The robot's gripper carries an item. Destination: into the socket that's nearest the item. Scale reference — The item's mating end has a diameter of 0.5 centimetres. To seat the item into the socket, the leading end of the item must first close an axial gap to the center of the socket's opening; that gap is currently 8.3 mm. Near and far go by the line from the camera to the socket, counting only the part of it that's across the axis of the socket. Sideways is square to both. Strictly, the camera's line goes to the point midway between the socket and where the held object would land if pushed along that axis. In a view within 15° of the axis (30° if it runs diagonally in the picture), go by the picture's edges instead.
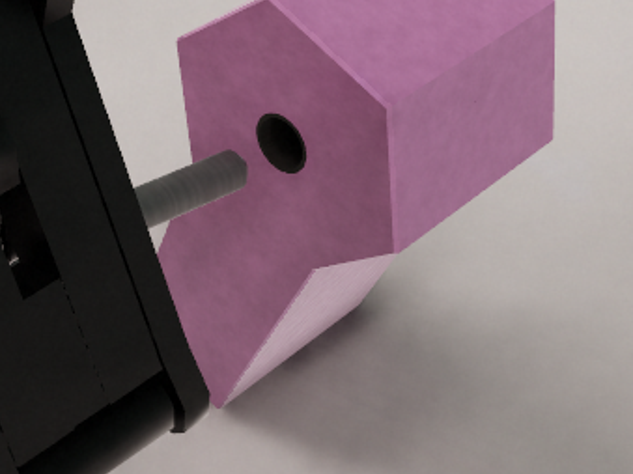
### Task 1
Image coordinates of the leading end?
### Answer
[241, 165]
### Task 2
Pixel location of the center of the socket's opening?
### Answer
[281, 143]
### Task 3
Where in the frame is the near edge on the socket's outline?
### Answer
[296, 133]
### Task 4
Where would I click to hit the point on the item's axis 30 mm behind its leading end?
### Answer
[36, 252]
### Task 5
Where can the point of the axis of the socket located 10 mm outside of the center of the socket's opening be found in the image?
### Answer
[225, 178]
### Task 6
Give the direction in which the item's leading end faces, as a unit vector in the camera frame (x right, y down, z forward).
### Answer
[0.77, -0.32, 0.55]
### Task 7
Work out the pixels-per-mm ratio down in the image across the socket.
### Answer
8.1
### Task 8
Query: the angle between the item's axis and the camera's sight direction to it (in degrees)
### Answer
53°
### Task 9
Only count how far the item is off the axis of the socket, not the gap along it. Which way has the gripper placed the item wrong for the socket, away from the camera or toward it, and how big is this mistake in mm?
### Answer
Toward the camera, 1.7 mm.
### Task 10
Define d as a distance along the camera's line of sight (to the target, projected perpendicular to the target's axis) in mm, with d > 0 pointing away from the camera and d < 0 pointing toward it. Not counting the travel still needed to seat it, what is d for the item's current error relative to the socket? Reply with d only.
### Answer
-1.7
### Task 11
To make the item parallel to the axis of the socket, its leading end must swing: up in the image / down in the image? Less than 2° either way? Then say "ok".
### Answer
up
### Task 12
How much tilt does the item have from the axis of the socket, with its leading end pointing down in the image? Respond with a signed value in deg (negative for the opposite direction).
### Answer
7
